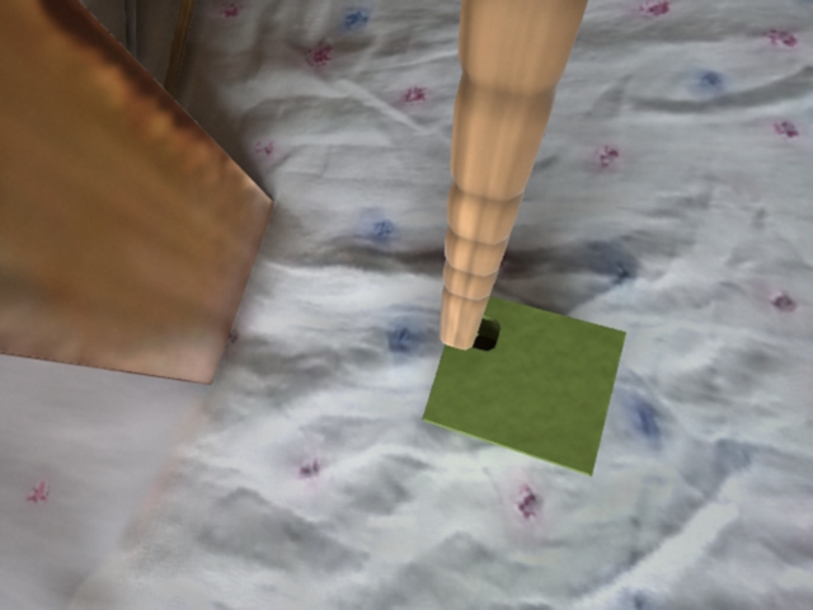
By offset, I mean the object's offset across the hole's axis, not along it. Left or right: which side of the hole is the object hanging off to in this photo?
left
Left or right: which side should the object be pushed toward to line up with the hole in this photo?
right
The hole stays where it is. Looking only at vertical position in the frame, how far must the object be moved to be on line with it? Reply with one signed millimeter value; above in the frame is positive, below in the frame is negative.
+2.4 mm
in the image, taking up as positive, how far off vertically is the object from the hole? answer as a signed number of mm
-2.4 mm
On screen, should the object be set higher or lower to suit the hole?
higher
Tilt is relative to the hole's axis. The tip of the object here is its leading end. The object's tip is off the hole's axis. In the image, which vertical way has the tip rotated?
Down
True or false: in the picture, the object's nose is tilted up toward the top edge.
False
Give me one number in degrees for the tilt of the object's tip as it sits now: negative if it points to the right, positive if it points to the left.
+7°
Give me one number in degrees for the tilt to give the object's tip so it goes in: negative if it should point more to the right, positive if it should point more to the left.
-7°
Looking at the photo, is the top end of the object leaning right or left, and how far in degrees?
Right, 7°
